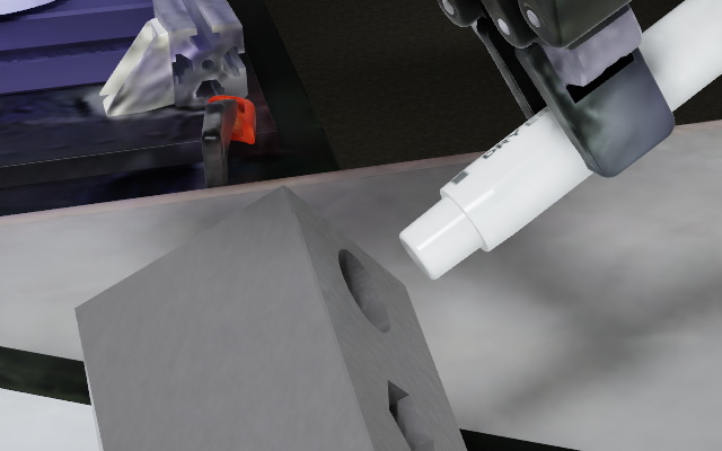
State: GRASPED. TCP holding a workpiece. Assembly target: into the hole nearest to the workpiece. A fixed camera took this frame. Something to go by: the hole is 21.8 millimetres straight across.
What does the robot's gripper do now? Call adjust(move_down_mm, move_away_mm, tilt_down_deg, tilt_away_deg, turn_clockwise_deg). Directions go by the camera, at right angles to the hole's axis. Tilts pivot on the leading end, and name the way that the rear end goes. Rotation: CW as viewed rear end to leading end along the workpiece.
adjust(0.8, 0.1, 8, -19, 0)
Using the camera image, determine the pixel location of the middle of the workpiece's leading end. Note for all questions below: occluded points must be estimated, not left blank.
[415, 258]
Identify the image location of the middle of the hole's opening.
[364, 290]
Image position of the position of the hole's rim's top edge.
[341, 249]
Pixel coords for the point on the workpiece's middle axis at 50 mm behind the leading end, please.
[586, 126]
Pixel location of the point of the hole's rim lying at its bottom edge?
[387, 332]
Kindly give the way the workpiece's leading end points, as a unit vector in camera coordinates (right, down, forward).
[-0.79, 0.60, -0.09]
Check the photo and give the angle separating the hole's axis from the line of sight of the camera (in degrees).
75 deg
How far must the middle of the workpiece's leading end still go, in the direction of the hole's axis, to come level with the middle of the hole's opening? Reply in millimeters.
14.1 mm
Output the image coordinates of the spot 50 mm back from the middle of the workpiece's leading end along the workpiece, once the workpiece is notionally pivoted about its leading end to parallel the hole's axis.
[611, 148]
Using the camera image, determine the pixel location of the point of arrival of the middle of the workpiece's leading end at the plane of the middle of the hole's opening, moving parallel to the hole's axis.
[362, 287]
